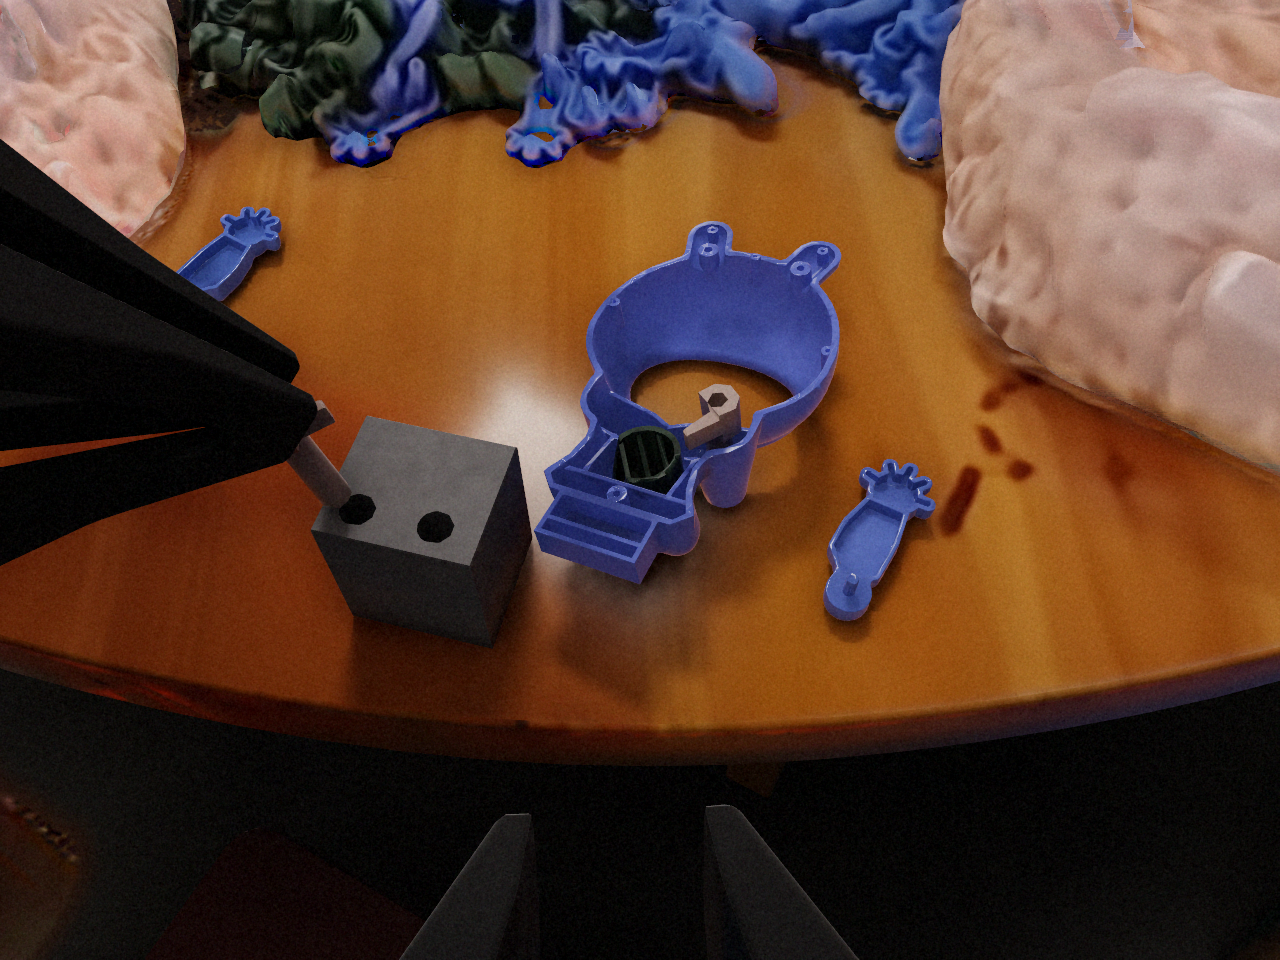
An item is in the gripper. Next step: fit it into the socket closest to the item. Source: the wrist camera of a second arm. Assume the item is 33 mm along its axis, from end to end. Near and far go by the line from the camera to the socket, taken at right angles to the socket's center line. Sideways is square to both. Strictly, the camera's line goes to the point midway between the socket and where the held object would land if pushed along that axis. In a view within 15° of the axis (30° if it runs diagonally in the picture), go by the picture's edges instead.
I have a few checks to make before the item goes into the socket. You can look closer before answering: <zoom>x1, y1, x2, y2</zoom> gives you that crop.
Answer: <zoom>280, 410, 430, 560</zoom>
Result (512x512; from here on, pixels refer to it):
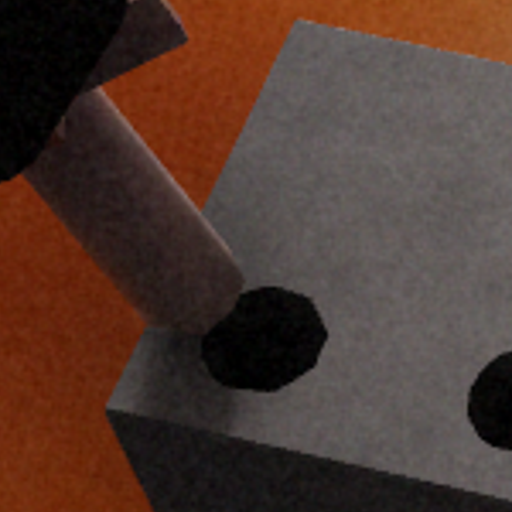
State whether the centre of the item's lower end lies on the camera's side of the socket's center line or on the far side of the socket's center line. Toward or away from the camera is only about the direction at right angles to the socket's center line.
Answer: far side
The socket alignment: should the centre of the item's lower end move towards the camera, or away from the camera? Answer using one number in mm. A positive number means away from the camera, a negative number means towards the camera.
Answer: -2.9
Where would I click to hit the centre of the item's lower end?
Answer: [192, 290]
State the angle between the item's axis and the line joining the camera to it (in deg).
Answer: 36
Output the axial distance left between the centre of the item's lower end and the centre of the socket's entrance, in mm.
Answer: 3.4
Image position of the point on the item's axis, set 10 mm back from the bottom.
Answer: [125, 209]
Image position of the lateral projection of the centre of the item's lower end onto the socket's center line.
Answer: [251, 309]
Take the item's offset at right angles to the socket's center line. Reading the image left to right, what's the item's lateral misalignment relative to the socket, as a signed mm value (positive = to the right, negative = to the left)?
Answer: -2.7 mm
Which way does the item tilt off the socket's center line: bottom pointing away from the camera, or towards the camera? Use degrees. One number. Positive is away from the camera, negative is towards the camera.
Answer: 1
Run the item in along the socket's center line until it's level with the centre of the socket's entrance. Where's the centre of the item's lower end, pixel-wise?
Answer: [205, 321]
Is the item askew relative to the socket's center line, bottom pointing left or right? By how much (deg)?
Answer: 9 degrees right
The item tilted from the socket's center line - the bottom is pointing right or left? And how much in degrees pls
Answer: 9 degrees right
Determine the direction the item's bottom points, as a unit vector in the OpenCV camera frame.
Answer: [0.14, 0.48, 0.87]
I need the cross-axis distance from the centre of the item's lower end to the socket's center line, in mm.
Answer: 4.0
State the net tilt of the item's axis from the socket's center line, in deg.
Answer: 9
